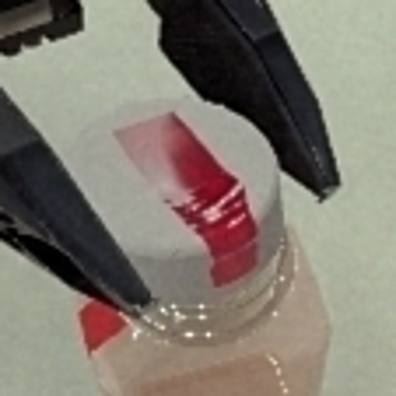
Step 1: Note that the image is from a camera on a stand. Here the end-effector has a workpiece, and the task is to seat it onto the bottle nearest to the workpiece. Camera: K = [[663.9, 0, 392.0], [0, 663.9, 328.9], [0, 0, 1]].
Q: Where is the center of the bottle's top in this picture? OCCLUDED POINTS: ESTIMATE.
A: x=197, y=220
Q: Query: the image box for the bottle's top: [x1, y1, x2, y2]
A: [103, 155, 285, 295]
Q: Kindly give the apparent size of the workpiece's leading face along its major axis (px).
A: 212 px
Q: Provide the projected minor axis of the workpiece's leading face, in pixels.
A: 161 px
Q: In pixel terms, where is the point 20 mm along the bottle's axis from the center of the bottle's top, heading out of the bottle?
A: x=189, y=149
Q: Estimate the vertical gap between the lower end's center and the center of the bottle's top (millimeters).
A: 2 mm
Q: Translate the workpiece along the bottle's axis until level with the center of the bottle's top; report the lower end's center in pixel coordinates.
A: x=181, y=226
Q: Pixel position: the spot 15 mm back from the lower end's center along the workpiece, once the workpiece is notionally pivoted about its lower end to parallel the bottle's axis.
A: x=173, y=167
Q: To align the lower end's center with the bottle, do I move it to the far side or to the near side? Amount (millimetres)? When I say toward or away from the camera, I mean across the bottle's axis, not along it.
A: Far side, 1 mm
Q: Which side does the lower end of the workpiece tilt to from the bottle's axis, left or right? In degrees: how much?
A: 0°
